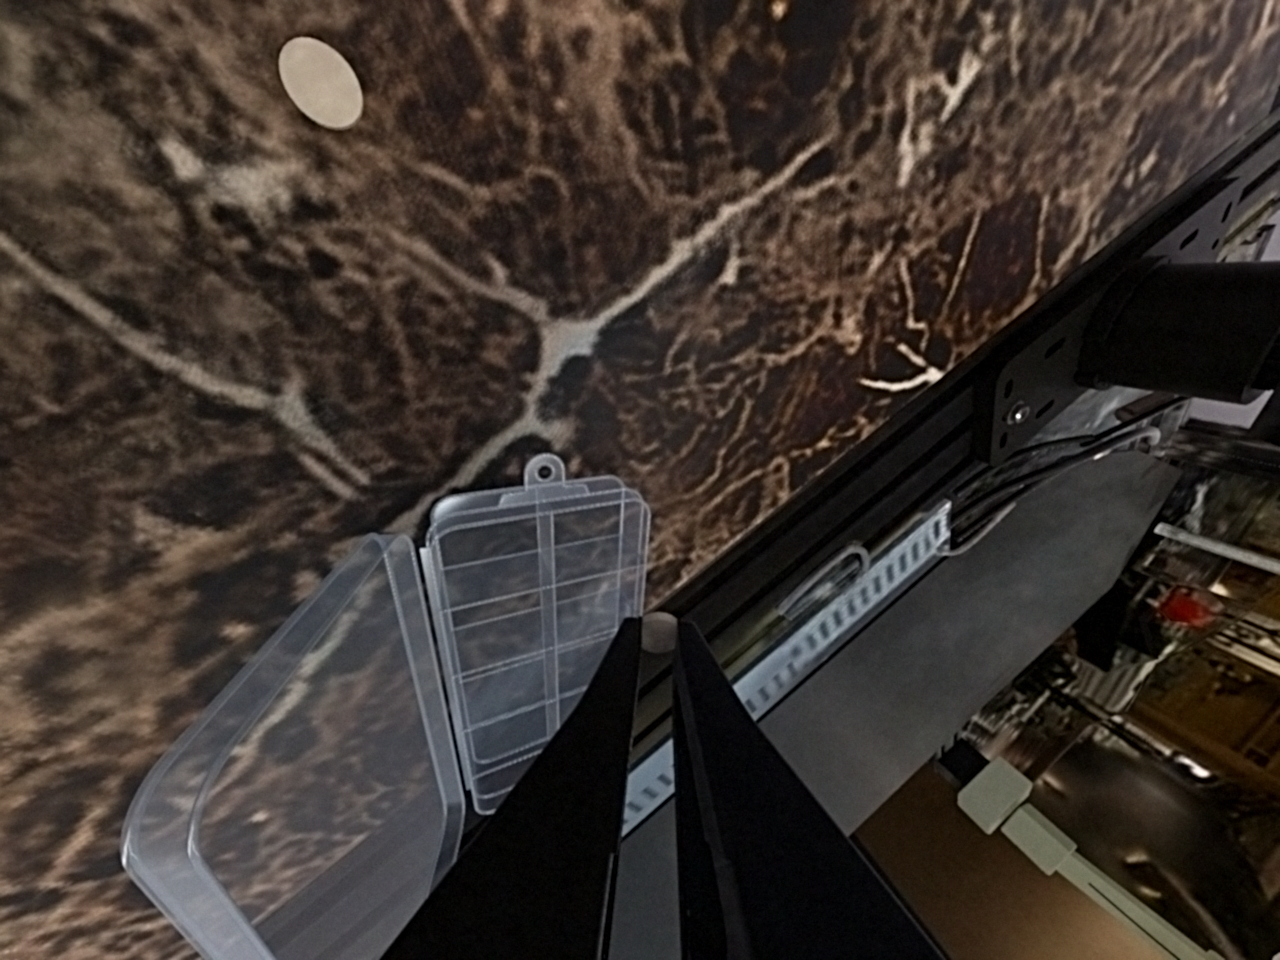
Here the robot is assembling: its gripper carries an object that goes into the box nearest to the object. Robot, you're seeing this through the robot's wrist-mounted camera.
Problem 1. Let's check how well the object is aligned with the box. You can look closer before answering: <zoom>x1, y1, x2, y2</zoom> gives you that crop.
<zoom>310, 370, 800, 860</zoom>
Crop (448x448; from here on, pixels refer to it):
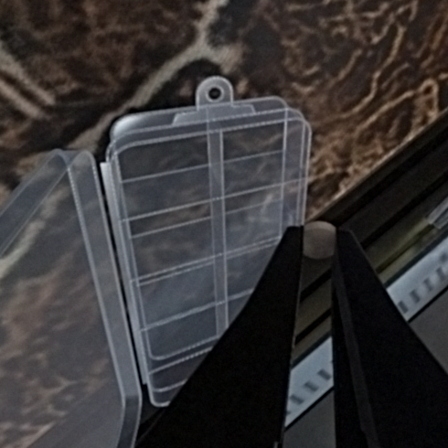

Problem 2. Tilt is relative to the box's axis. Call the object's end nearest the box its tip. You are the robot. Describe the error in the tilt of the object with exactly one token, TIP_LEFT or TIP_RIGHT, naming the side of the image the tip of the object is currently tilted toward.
TIP_RIGHT

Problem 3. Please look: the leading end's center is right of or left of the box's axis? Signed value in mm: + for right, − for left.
20.0

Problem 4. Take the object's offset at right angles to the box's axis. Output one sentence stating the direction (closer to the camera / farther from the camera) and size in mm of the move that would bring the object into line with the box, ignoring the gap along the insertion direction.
Move it 34.0 mm farther from the camera.
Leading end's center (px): [318, 233]
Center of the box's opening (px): [264, 264]
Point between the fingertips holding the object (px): [318, 241]
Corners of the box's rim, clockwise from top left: [225, 253], [301, 230], [297, 274], [227, 299]
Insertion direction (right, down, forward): [-0.43, -0.40, 0.81]
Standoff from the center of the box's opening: 27.3 mm
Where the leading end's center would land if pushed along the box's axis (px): [282, 179]
